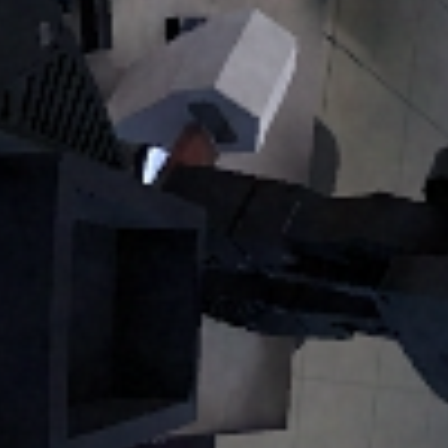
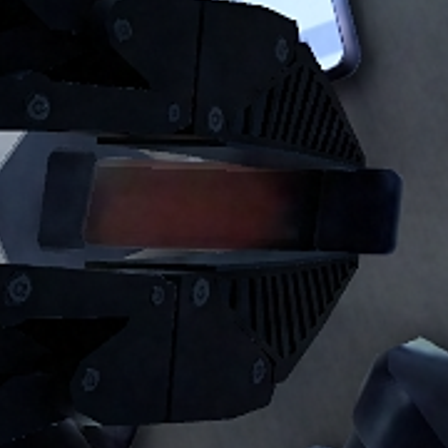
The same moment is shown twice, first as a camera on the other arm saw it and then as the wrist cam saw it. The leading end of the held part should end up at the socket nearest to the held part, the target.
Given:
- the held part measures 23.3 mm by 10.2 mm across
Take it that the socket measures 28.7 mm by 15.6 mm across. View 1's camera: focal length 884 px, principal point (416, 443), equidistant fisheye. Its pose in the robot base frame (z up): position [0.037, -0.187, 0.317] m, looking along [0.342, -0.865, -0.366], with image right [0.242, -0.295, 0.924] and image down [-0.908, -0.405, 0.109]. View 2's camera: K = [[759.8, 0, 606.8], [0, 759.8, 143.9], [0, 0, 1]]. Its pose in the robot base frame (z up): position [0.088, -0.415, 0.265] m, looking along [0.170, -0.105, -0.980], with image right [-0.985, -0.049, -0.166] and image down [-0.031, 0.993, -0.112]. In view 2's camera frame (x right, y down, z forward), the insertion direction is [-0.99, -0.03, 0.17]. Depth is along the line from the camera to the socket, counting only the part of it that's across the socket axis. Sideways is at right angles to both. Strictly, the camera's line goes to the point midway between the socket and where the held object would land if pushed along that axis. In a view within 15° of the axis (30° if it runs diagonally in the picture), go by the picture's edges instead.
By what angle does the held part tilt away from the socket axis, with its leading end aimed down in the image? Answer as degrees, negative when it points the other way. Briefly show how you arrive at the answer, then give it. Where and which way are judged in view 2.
Leading end at (94, 201)
50 mm back along its center line: (278, 208)
If it were straight, that would be at (265, 210)
The difference has a component of 2.5 px up in the image
At about 3.9 px/mm, that's 2.5 / 3.9 = 0.6 mm
Its back end leans asin(0.6 / 50) = 1° that way, so its leading end points down in the image
Answer: +1
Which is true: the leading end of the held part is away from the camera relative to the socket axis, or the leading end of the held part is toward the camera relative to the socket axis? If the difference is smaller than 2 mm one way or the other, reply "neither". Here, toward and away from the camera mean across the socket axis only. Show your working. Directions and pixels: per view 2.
View 2: leading end at (94, 201), socket at (68, 200)
View 1: leading end at (206, 136), socket at (212, 123)
Let g be the gap along the axis, d the offset away from view 2's camera, and s the offset downward in view 2
s ≈ 0.1 mm
In view 2 it looks 5.6 mm out along the axis: 0.71 g + 0.71 d = 5.6
In view 1 it looks -0.2 mm across the axis (right is positive): -0.71 d - 0.7 s = -0.2
Solving: g = 7.7 mm, d = 0.2 mm
Answer: neither
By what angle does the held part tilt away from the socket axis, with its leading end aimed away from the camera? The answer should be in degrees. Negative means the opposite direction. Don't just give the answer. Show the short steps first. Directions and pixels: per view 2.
Leading end at (94, 201)
50 mm back along its center line: (278, 208)
If it were straight, that would be at (265, 210)
The difference has a component of 14.1 px away from the camera
At about 2.32 px/mm, that's 14.1 / 2.32 = 6.1 mm
Its back end leans asin(6.1 / 50) = 7° that way, so its leading end points toward the camera
Answer: -7
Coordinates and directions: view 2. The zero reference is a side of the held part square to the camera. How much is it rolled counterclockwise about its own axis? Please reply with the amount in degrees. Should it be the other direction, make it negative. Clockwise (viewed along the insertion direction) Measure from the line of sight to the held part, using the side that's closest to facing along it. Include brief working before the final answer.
Across its leading end, its midline runs from (85, 244) to (102, 160)
Square to the camera, that would run from (90, 244) to (98, 159)
So it's rolled about 8° clockwise
Answer: -8
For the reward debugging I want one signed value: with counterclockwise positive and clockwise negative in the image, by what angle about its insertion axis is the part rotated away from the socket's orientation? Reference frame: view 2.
-7°
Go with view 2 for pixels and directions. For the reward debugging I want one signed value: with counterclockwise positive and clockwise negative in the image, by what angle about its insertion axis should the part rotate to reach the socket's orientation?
7°
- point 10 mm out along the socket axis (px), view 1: (204, 140)
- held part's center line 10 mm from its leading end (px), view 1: (195, 153)
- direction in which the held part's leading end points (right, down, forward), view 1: [0.35, -0.89, 0.28]
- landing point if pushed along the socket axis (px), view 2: (69, 200)
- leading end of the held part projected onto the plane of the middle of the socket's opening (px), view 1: (212, 123)
